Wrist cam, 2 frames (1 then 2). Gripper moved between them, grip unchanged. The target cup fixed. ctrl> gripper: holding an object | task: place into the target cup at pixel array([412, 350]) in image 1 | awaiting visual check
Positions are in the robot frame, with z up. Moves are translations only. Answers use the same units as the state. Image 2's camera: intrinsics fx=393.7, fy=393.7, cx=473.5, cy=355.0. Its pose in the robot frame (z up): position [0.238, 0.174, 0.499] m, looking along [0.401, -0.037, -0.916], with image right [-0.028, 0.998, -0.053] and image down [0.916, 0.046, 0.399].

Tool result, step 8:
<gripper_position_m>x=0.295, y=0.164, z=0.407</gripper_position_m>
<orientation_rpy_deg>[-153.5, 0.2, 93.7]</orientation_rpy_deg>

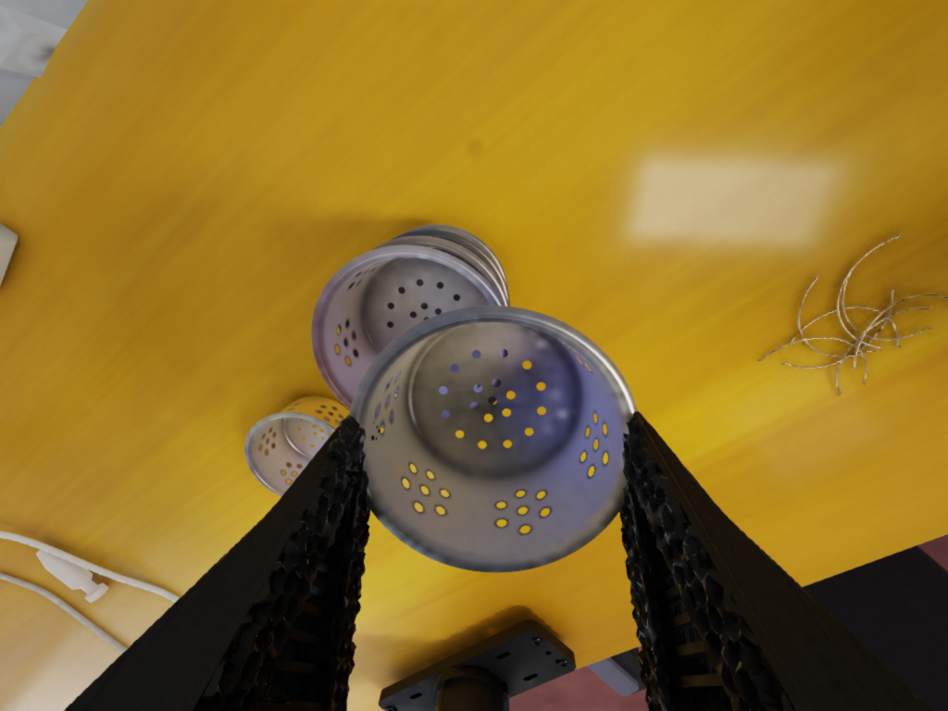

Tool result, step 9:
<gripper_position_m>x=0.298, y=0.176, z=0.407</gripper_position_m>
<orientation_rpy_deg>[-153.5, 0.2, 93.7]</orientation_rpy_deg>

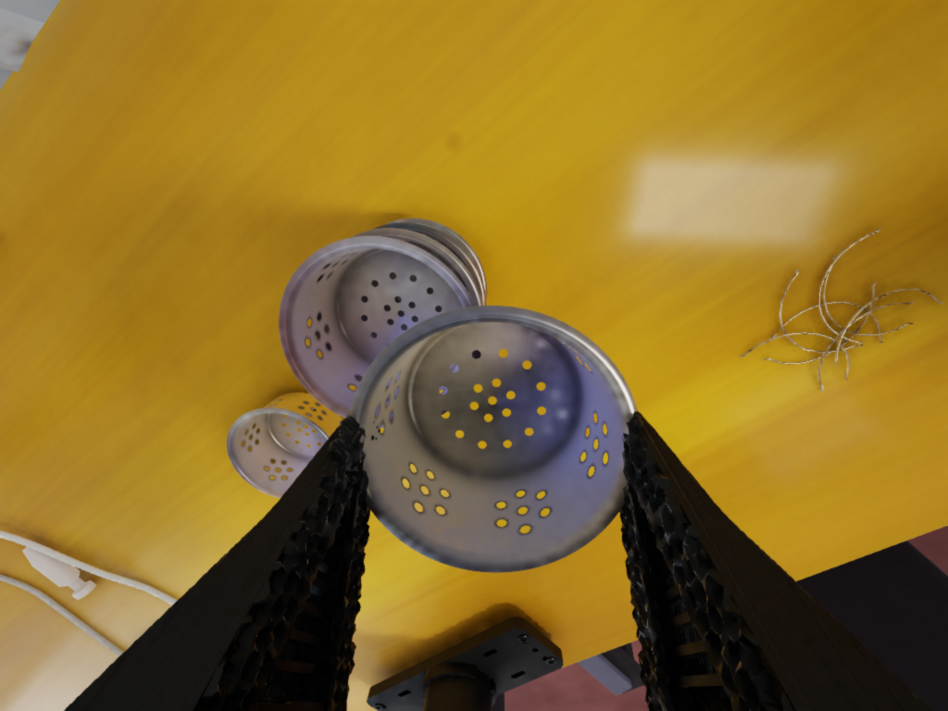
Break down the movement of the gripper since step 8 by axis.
x=0.003, y=0.012, z=0.000

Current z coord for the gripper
0.407 m
